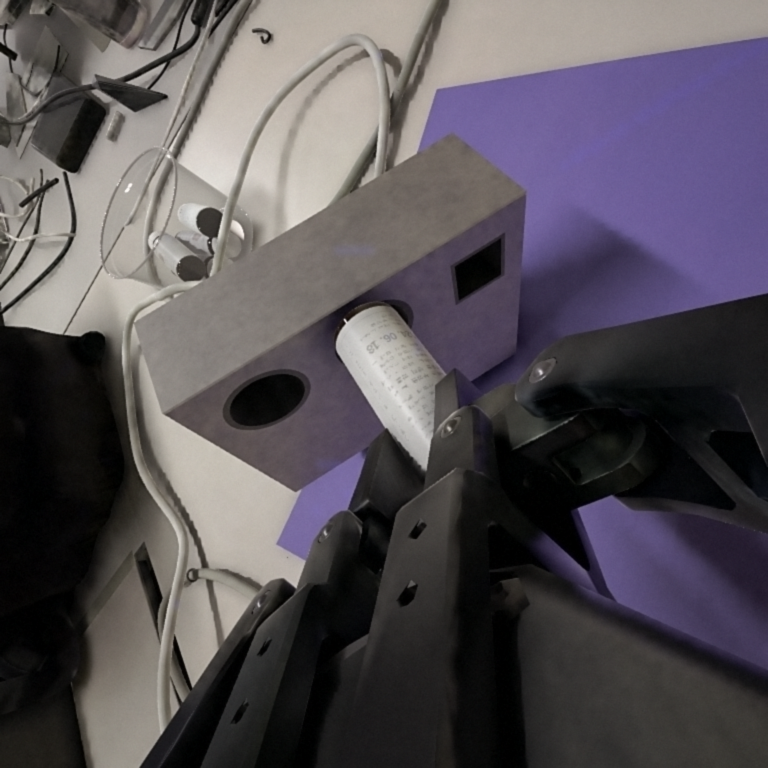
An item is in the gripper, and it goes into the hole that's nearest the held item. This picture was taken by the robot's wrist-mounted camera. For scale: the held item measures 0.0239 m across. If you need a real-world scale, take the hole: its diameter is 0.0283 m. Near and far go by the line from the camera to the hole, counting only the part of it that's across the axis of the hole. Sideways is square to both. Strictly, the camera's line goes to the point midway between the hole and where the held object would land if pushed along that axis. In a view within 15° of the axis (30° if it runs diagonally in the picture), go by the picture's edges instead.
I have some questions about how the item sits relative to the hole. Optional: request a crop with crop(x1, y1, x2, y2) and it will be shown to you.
crop(210, 160, 500, 450)
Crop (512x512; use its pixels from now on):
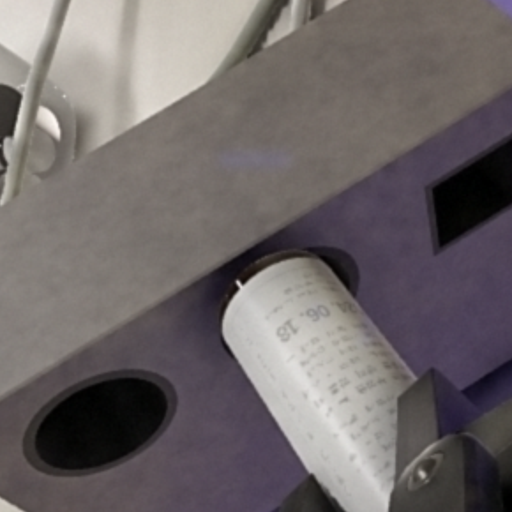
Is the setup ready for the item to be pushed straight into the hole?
Not yet. Shift the item 1.9 mm right and 15.0 mm away from the camera. Then slide it straight in.
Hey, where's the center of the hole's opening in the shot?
[292, 309]
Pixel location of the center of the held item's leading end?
[270, 295]
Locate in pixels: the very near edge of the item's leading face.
[246, 262]
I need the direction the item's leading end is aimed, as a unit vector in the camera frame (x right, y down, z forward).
[-0.48, -0.71, 0.51]
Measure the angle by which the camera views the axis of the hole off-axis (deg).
55°
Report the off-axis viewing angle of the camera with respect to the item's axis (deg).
52°
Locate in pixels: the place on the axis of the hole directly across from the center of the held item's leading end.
[304, 325]
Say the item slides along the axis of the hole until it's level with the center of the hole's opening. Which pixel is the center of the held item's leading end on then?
[258, 277]
